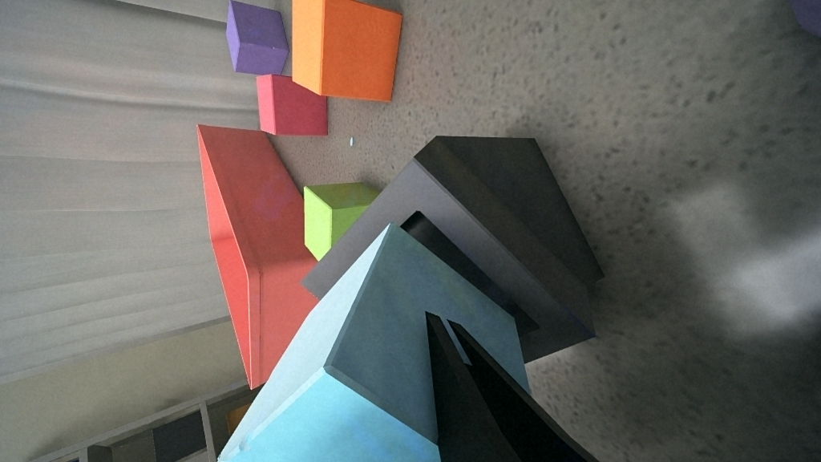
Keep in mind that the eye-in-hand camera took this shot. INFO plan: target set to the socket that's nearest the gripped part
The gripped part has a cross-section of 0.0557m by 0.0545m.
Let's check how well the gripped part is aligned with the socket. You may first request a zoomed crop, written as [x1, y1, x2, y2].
[230, 32, 660, 462]
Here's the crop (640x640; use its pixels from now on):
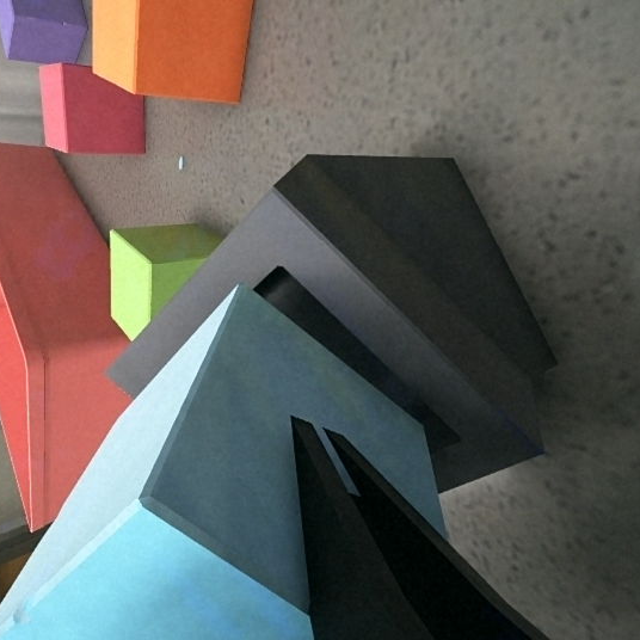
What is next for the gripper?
Tilt the gripped part's tail end 9 degrees left and 7 degrees away from the camera, pivoting on its leading end. Twist it 2 degrees clockwise, as seen from its tail end. Shift the gripped part 5 mm right. Then slide it straight in.
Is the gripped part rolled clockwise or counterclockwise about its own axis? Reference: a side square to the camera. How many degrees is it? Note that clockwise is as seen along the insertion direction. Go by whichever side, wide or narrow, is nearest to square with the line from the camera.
clockwise, 29 degrees
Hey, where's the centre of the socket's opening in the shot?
(291, 408)
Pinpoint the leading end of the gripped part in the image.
(263, 421)
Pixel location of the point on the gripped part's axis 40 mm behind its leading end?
(229, 574)
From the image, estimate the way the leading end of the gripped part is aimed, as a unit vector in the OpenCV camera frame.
[0.14, -0.44, 0.89]
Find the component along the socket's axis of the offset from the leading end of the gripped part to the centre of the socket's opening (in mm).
8 mm
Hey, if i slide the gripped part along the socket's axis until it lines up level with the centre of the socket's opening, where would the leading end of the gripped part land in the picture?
(273, 399)
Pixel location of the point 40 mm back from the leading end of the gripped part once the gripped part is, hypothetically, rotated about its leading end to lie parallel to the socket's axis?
(190, 575)
